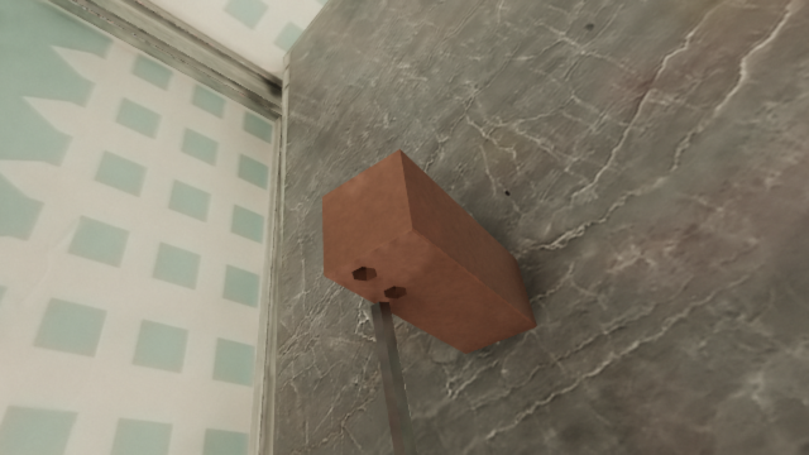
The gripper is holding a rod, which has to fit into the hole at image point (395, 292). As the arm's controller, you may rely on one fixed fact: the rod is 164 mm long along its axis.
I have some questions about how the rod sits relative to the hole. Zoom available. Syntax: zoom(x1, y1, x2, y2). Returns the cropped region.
zoom(290, 230, 460, 400)
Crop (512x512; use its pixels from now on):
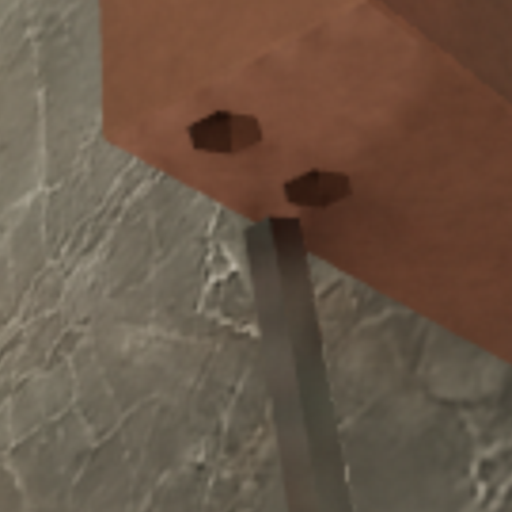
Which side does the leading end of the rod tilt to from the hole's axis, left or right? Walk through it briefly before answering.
Leading end at (273, 231)
20 mm back along its center line: (315, 472)
If it were straight, that would be at (297, 477)
The difference has a component of 18.4 px right
At about 13.83 px/mm, that's 18.4 / 13.83 = 1.3 mm
Its rear end leans asin(1.3 / 20) = 4° that way, so its leading end points left
=> left
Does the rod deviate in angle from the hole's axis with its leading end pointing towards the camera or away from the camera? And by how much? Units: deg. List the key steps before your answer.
Leading end at (273, 231)
20 mm back along its center line: (315, 472)
If it were straight, that would be at (297, 477)
The difference has a component of 1.7 px towards the camera
At about 4.99 px/mm, that's 1.7 / 4.99 = 0.3 mm
Its rear end leans asin(0.3 / 20) = 1° that way, so its leading end points away from the camera
=> away, 1 degree
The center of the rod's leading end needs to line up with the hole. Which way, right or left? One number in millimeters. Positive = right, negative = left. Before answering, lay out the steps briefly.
Leading end at (273, 231), hole at (317, 189)
Gap along the axis ≈ 4.6 mm
Pushed straight in, it lands at (268, 182)
Its miss has a component of 47.9 px left
Scale that way ≈ 12.05 px/mm
Offset = 47.9 / 12.05 = 4.0 mm
=> 4.0
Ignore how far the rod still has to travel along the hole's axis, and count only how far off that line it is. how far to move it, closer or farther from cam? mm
farther, 1.9 mm
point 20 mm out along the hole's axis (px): (345, 420)
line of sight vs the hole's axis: 60 degrees
